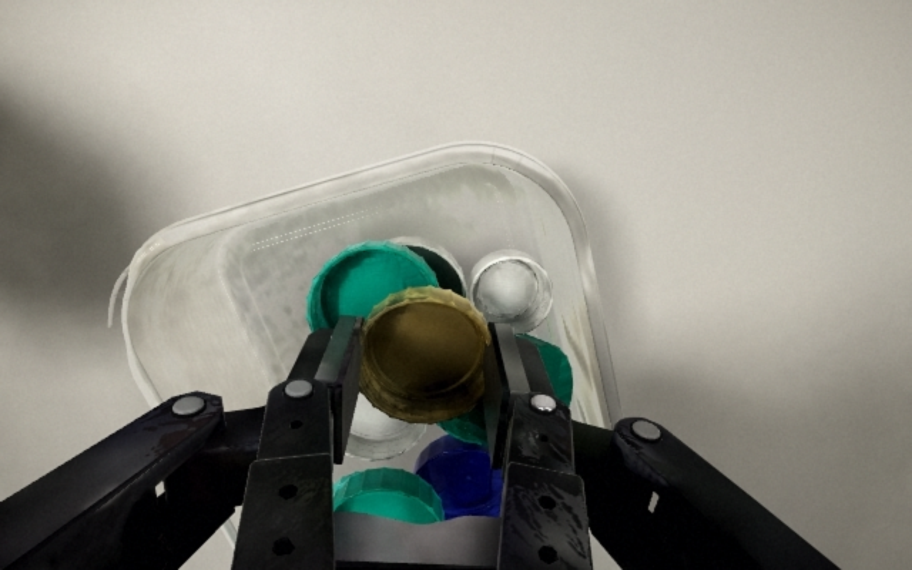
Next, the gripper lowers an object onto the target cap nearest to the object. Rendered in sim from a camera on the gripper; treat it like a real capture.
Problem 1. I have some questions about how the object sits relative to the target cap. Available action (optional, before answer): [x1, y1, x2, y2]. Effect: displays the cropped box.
[250, 120, 610, 480]
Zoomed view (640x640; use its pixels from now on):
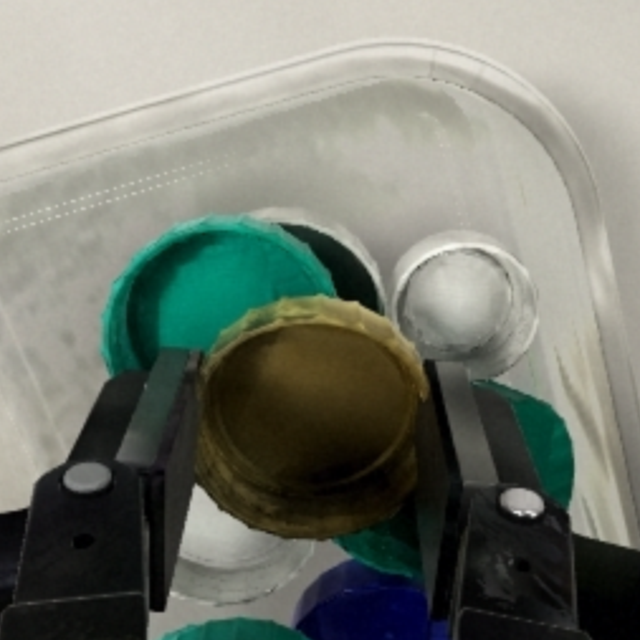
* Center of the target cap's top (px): (222, 343)
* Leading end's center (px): (313, 400)
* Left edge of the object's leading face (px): (195, 381)
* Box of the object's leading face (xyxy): [194, 291, 428, 499]
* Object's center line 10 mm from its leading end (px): (311, 431)
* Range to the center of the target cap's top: 14.6 cm
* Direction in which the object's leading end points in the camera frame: [-0.04, -0.36, 0.93]
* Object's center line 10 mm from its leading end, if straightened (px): (311, 427)
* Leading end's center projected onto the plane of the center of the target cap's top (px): (313, 396)
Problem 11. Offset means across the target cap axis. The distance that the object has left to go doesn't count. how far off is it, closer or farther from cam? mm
farther, 7 mm
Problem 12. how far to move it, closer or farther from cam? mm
closer, 7 mm
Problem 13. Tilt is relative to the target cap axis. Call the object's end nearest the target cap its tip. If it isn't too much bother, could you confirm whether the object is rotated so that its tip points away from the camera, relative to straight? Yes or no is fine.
No
